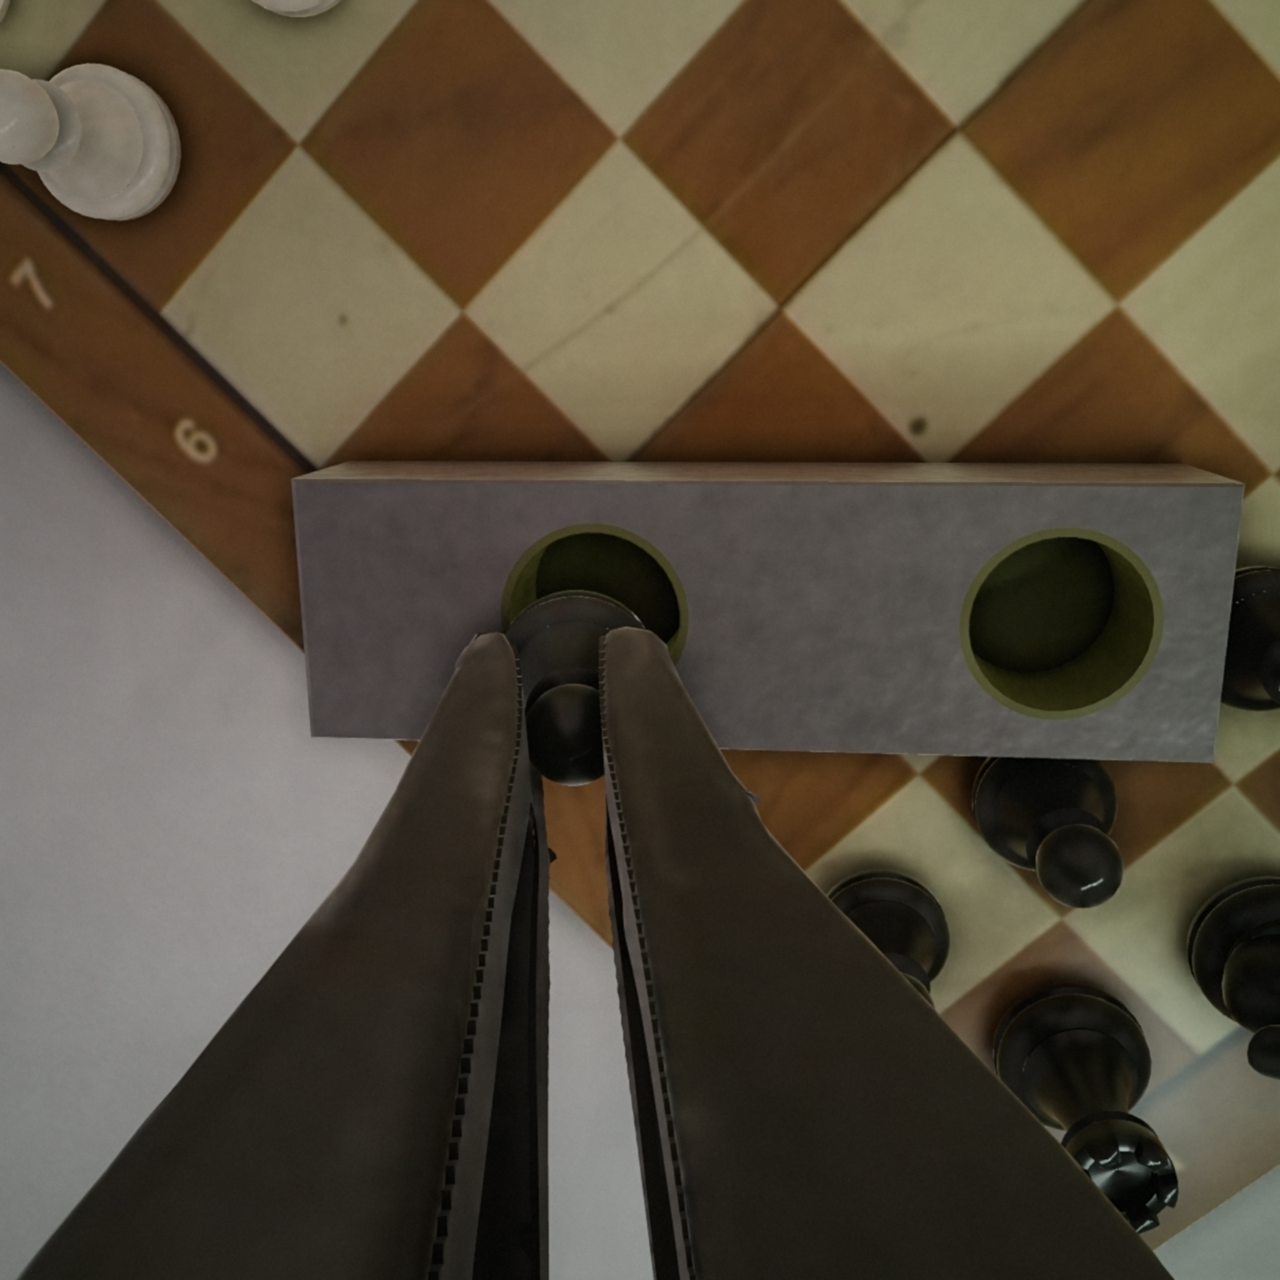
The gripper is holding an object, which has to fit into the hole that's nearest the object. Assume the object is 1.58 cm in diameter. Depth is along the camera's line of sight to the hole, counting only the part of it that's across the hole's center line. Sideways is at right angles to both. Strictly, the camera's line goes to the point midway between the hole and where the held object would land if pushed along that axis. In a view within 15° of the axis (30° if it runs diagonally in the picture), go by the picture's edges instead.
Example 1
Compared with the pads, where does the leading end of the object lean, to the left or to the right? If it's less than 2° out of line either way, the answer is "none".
none
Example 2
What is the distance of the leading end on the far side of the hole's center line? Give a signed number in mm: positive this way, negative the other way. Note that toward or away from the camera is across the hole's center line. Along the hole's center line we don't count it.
3.8
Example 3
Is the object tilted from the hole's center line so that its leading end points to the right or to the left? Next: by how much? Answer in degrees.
left, 8°
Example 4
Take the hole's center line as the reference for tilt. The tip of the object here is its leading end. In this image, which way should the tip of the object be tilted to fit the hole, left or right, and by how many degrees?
Right, 8 degrees
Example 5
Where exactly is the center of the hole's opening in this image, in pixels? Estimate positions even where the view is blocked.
(593, 617)
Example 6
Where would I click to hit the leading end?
(576, 665)
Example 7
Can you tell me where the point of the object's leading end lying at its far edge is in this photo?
(537, 730)
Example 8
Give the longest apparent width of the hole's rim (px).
172 px
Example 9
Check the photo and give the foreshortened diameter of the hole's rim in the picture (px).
165 px
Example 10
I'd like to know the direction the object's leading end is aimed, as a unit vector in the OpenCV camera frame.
[-0.03, -0.27, 0.96]
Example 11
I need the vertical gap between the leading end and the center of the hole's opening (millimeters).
5.0 mm
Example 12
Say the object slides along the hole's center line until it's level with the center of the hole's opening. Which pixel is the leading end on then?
(584, 653)
